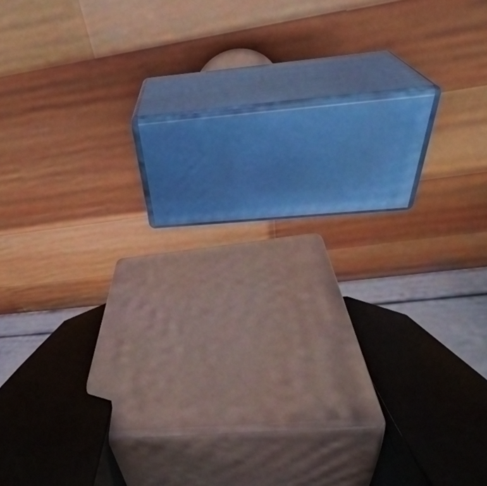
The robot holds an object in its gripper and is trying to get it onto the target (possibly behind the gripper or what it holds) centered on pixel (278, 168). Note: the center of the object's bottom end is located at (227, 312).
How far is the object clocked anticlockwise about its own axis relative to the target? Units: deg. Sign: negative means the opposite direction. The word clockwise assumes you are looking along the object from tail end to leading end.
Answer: 5
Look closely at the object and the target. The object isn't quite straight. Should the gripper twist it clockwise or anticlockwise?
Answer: clockwise
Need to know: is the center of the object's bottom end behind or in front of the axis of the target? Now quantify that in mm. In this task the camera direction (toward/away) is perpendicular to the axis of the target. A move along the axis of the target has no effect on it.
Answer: 5.6 mm behind
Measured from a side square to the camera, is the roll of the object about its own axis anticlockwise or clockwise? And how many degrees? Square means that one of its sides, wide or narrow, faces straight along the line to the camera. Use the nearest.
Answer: 6° anticlockwise
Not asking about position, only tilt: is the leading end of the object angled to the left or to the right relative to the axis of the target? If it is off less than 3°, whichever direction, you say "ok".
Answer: ok
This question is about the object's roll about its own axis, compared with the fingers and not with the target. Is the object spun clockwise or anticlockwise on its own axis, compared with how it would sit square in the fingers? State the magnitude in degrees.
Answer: 6° anticlockwise
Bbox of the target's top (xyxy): [128, 86, 446, 231]
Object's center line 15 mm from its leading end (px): (231, 393)
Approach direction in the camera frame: [0.06, -0.61, 0.79]
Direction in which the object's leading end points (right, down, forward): [0.07, -0.62, 0.78]
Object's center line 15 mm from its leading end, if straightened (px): (233, 392)
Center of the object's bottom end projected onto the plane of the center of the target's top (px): (219, 202)
